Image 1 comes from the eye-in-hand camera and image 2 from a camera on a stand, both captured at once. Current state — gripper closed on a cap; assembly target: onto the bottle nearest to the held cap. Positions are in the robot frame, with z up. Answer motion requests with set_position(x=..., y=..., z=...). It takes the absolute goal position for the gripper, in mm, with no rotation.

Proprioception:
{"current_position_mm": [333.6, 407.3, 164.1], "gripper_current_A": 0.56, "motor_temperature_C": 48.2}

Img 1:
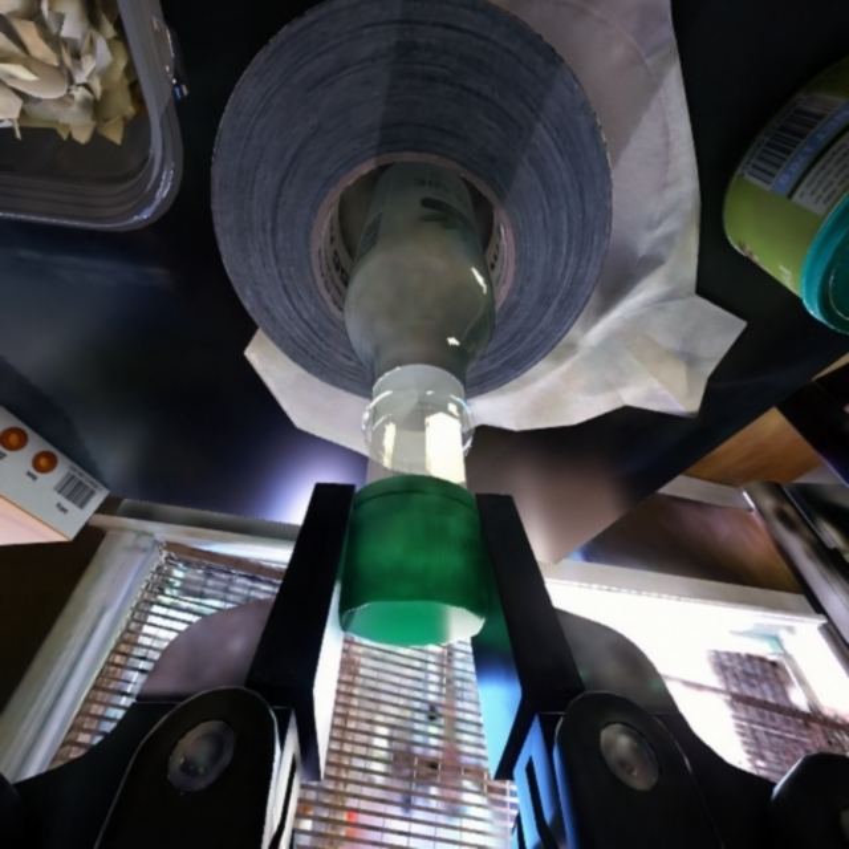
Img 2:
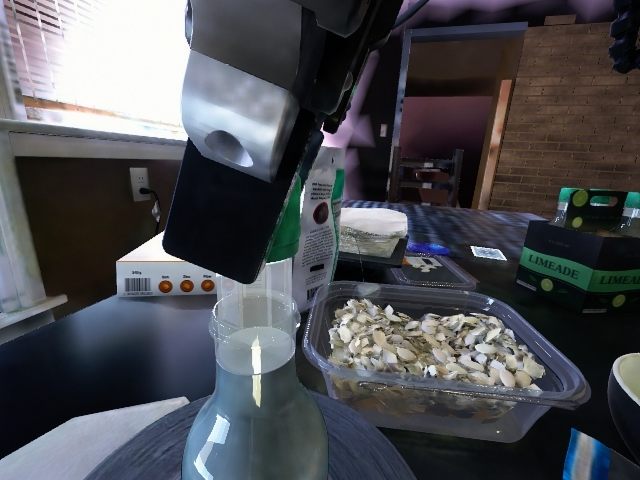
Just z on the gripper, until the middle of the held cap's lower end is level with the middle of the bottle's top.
set_position(x=333.6, y=407.3, z=162.8)
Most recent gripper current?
0.56 A
